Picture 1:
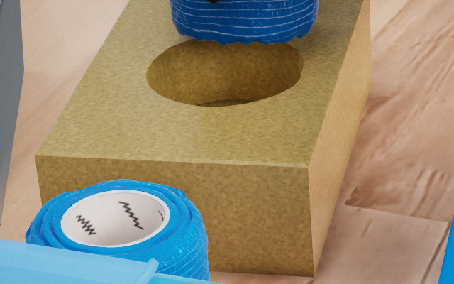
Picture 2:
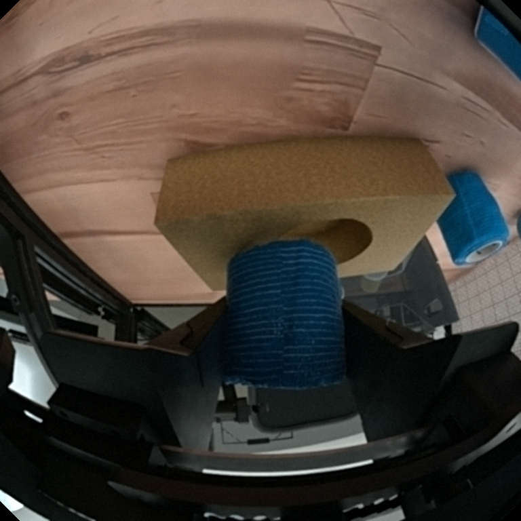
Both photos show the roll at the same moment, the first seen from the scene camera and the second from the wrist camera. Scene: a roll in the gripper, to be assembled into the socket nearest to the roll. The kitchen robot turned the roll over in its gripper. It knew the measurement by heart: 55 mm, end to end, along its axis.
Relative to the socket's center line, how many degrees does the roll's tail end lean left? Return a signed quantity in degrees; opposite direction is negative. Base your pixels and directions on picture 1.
-1.9
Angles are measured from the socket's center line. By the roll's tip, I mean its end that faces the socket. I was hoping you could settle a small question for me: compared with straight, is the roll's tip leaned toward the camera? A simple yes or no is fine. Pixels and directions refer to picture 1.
Yes
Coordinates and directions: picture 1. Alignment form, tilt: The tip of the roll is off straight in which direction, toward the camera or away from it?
The tip is off straight by 4.2° toward the camera.
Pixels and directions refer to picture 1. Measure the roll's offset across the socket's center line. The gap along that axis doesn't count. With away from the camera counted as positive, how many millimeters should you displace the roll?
-19.6 mm
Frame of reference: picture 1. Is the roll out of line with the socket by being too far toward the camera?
No
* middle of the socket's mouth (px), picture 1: [226, 68]
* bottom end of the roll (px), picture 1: [246, 23]
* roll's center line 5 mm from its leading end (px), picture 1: [246, 9]
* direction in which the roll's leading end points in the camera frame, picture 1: [0.04, 0.91, 0.42]
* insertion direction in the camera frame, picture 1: [0.07, 0.87, 0.49]
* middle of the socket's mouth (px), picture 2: [322, 248]
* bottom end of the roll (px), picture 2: [281, 262]
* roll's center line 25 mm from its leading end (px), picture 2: [282, 315]
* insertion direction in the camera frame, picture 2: [-0.08, -0.90, 0.43]
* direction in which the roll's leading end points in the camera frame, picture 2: [0.00, -0.90, 0.44]
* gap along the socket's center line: 6.0 mm
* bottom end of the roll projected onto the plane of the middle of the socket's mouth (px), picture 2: [279, 250]
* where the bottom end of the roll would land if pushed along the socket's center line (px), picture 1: [248, 39]
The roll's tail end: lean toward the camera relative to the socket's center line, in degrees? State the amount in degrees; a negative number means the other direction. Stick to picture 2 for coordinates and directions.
1.3
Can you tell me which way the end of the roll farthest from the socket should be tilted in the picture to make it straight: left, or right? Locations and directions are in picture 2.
Right
